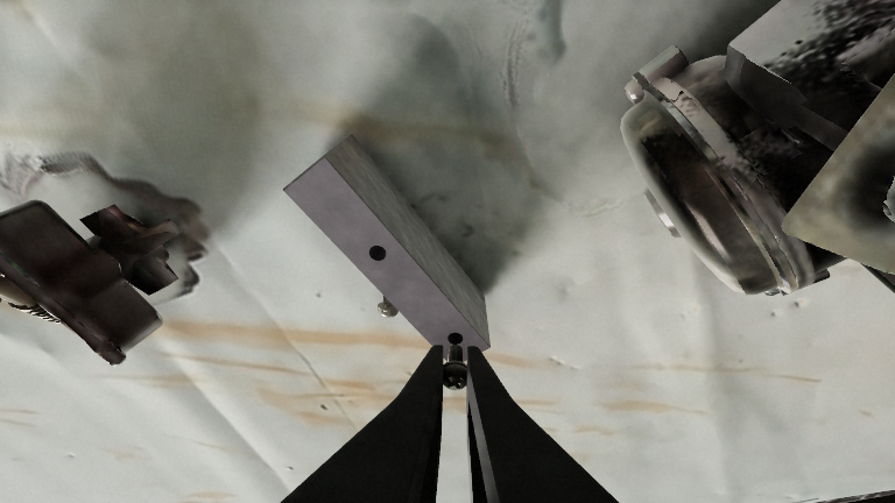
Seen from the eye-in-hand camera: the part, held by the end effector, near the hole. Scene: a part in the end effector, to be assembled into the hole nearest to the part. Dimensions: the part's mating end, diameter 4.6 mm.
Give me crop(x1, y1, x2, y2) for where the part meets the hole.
crop(390, 300, 510, 420)
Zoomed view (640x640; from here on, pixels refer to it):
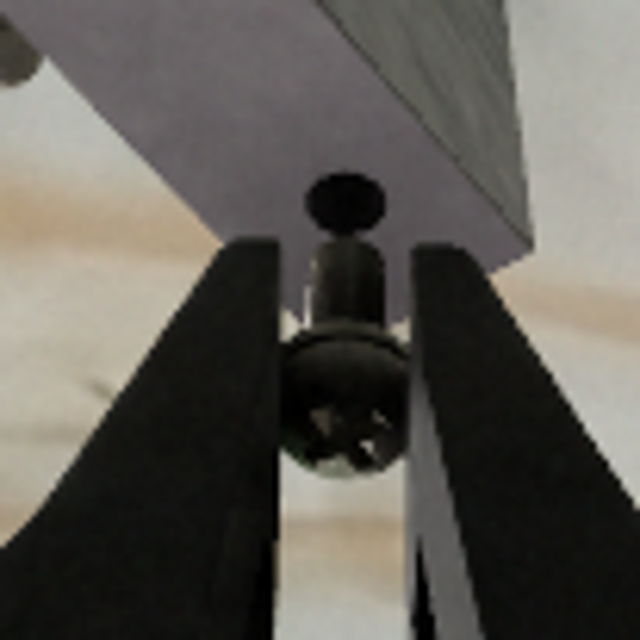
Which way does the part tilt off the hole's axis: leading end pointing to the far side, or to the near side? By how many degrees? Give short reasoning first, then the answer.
If it were straight, the part would be seen about 42° from end-on
It's seen about 40° from end-on
Its tail end leans 42 - 40 = 2° to the near side, so its leading end points to the far side
Final answer: far side, 2 degrees
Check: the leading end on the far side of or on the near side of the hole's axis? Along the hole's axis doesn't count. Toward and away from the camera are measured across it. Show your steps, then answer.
Leading end at x=347, y=262, hole at x=346, y=203
Gap along the axis ≈ 7.5 mm
Pushed straight in, it lands at x=347, y=182
Its miss has a component of 21.3 px to the near side
Scale that way ≈ 11.99 px/mm
Offset = 21.3 / 11.99 = 1.8 mm
Final answer: near side
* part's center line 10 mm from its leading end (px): x=345, y=379
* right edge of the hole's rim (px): x=387, y=203
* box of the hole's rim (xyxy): [304, 171, 387, 235]
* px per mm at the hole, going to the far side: 11.9
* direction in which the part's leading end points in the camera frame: [0.03, -0.43, 0.90]
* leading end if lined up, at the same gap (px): x=346, y=284
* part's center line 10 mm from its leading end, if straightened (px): x=347, y=384
